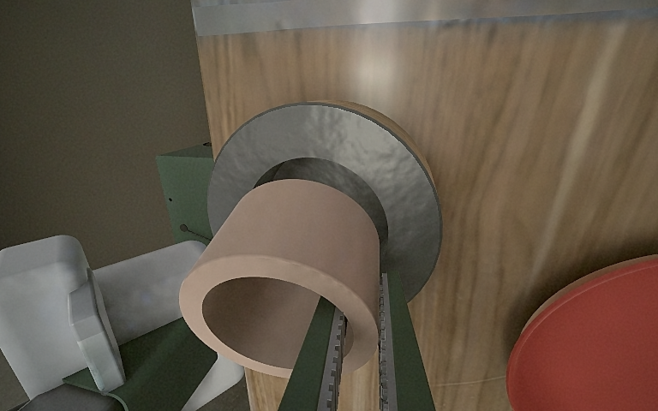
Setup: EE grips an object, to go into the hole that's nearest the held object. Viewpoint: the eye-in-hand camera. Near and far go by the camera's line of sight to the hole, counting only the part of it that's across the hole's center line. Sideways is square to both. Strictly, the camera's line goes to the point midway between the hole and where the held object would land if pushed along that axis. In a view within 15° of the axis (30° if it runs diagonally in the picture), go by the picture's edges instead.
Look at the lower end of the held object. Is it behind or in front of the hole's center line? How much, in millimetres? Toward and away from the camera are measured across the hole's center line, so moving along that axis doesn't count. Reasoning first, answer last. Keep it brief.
Leading end at (303, 243), hole at (313, 230)
Gap along the axis ≈ 10.3 mm
Pushed straight in, it lands at (309, 234)
Its miss has a component of 5.7 px away from the viewer
Scale that way ≈ 1.52 px/mm
Offset = 5.7 / 1.52 = 3.8 mm
Answer: 3.8 mm behind
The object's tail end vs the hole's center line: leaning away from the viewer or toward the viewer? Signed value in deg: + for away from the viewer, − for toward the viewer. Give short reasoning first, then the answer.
If it were straight, the object would be seen about 35° from end-on
It's seen about 44° from end-on
Its tail end leans 44 - 35 = 9° away from the viewer, so its leading end points toward the viewer
Answer: 9
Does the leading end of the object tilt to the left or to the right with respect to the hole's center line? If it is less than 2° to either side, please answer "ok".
left
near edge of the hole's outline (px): (353, 172)
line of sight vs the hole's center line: 32°
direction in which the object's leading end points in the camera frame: [0.14, -0.57, 0.81]
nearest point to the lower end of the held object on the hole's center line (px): (307, 238)
